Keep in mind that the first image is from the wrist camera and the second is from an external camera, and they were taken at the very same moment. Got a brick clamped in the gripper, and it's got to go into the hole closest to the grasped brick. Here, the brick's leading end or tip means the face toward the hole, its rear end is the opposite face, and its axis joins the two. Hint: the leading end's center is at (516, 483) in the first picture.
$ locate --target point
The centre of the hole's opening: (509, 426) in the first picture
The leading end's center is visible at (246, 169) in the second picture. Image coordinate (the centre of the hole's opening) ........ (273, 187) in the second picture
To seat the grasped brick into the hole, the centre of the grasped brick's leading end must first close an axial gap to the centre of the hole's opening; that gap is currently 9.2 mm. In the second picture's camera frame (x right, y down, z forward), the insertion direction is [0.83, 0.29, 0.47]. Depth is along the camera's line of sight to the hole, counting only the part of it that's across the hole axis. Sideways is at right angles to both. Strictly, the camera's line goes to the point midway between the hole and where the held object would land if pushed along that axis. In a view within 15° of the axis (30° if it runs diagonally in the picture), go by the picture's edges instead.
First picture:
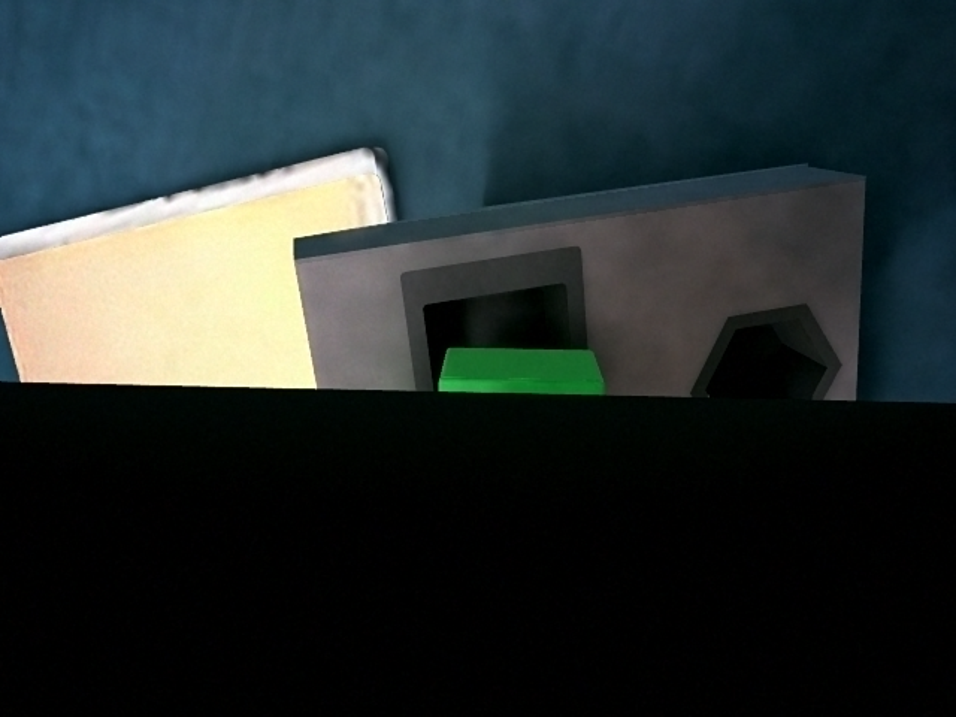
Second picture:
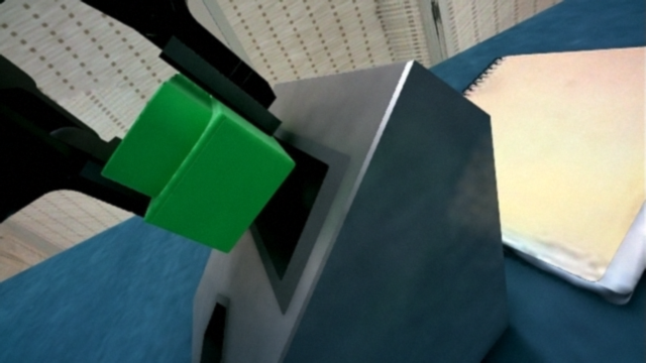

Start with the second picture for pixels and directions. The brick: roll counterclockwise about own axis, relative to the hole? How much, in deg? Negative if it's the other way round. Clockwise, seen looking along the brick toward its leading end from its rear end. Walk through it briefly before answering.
Across its leading end, its midline runs from (221, 202) to (271, 135)
Matched to the hole, that would run from (221, 204) to (270, 134)
So it's rolled about 7° clockwise
Answer: -7
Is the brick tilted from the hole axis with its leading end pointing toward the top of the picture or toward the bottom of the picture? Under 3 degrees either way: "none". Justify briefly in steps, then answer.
Leading end at (246, 169)
30 mm back along its center line: (165, 121)
If it were straight, that would be at (155, 140)
The difference has a component of 20.8 px toward the top of the picture
At about 3.15 px/mm, that's 20.8 / 3.15 = 6.6 mm
Its rear end leans asin(6.6 / 30) = 13° that way, so its leading end points toward the bottom of the picture
Answer: Down
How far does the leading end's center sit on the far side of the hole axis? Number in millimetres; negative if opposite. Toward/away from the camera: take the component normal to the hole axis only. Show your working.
The second picture: leading end at (246, 169), hole at (273, 187)
The first picture: leading end at (516, 483), hole at (509, 426)
Let g be the gap along the axis, d the offset away from the second picture's camera, and s the offset downward in the second picture
s ≈ -3.4 mm
In the second picture it looks 11.8 mm out along the axis: 0.95 g + 0.32 d + 0.01 s = 11.8
In the first picture it looks 11.8 mm out along the axis: 0.45 g + 0.87 d + 0.2 s = 11.8
Solving: g = 9.2 mm, d = 9.6 mm
Answer: 9.6
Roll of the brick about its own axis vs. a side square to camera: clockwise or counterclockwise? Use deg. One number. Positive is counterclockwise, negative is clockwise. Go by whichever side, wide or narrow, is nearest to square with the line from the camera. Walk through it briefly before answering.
Across its leading end, its midline runs from (221, 202) to (271, 135)
Square to the camera, that would run from (222, 206) to (268, 133)
So it's rolled about 14° clockwise
Answer: -14
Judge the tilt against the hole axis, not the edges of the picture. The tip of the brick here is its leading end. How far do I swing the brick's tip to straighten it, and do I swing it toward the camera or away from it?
6°, toward the camera
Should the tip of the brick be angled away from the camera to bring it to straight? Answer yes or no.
no
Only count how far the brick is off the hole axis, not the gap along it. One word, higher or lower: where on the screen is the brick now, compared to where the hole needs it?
higher
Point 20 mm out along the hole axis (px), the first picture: (531, 462)
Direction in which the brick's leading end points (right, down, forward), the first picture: [0.03, -0.28, 0.96]
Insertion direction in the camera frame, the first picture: [-0.21, -0.30, 0.93]
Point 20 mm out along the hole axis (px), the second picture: (216, 170)
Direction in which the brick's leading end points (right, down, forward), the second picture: [0.70, 0.48, 0.53]
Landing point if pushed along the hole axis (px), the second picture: (268, 176)
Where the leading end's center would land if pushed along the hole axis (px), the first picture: (507, 466)
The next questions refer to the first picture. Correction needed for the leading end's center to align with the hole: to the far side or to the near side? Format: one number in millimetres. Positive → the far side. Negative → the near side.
-8.8
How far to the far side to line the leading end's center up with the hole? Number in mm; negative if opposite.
-8.8
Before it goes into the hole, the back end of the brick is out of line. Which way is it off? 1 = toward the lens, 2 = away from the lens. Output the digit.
1
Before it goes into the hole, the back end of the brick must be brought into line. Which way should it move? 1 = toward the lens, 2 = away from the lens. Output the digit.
2
